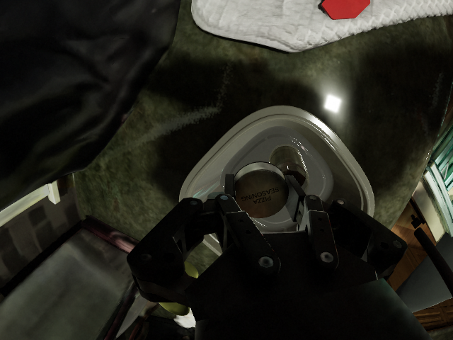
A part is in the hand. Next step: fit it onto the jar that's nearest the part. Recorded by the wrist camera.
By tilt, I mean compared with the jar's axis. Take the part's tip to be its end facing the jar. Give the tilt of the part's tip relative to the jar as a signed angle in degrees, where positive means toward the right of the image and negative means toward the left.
-8.7°
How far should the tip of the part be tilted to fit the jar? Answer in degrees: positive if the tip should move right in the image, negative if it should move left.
+8.7°
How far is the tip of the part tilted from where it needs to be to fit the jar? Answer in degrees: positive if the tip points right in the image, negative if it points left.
-8.7°
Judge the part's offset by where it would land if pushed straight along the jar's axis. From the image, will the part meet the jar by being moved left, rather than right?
No
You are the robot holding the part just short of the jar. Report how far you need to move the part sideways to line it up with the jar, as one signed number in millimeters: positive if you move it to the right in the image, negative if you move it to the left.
+26.1 mm
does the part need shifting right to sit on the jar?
yes
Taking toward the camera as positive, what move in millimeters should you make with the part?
-11.8 mm
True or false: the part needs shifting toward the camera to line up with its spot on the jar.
False
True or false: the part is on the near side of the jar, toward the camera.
True
